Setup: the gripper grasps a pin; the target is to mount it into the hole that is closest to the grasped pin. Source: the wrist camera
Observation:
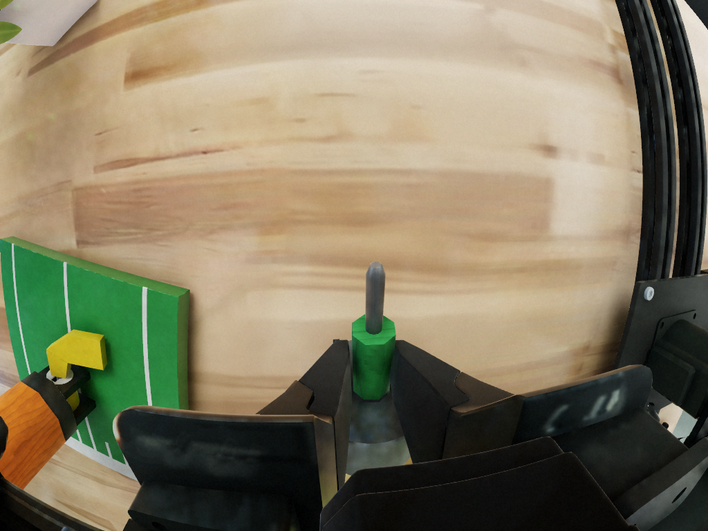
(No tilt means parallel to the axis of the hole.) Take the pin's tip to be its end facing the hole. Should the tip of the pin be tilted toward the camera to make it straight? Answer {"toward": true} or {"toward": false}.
{"toward": false}
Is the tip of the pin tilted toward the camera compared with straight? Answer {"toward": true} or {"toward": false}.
{"toward": true}
